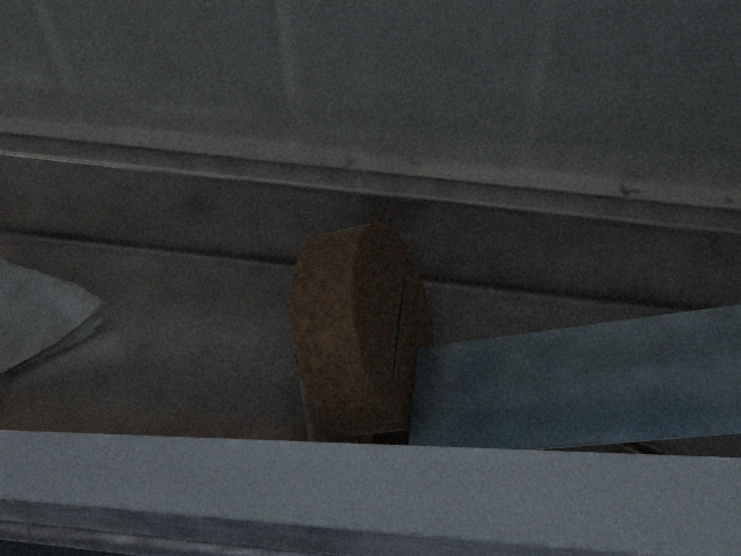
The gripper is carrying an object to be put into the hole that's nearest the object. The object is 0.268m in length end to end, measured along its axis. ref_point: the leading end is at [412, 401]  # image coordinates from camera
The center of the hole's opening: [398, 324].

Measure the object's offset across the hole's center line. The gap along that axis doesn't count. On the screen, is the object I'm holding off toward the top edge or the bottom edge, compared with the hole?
bottom
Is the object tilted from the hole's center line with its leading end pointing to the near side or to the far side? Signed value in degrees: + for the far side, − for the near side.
-1
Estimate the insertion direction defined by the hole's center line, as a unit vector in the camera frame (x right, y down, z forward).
[-0.91, 0.17, 0.39]
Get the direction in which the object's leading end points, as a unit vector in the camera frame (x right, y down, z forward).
[-0.91, 0.16, 0.37]
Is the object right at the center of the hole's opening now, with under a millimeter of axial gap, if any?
Yes
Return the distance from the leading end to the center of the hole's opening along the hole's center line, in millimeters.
0
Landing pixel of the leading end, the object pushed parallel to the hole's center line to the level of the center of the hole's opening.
[412, 401]
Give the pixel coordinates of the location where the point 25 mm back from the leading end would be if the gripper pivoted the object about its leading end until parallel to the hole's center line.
[474, 393]
